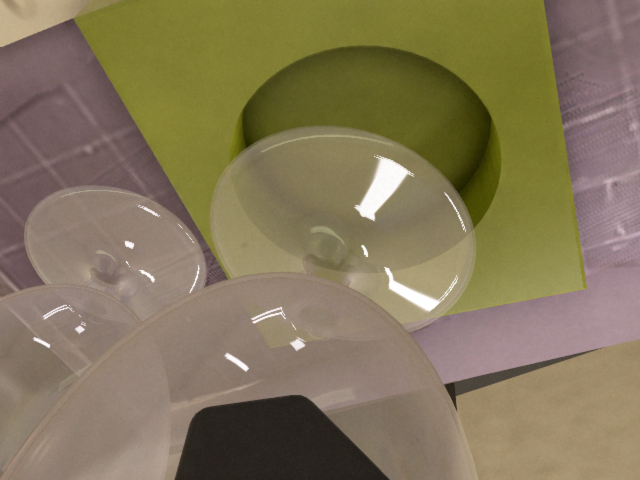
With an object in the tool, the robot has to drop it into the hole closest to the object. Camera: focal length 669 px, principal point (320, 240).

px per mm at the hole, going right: 3.7
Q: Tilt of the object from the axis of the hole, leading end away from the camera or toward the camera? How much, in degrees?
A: away, 1.1°
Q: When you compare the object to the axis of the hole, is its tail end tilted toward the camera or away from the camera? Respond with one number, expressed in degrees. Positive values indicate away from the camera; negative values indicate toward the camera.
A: -1.1
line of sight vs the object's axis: 39.9°
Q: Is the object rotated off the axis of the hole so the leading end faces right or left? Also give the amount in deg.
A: right, 7.9°
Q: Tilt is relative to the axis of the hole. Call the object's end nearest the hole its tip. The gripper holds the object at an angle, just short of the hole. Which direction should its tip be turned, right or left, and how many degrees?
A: Left, 7.9 degrees
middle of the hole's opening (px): (363, 174)
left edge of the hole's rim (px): (229, 166)
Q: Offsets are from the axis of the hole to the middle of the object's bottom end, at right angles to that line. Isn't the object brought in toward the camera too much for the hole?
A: No
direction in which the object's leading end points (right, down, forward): [0.21, -0.61, 0.77]
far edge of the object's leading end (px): (333, 336)
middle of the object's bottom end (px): (338, 243)
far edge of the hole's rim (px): (355, 273)
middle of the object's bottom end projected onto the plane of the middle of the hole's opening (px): (342, 191)
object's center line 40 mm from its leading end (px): (301, 364)
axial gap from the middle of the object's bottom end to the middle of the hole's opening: 22.3 mm
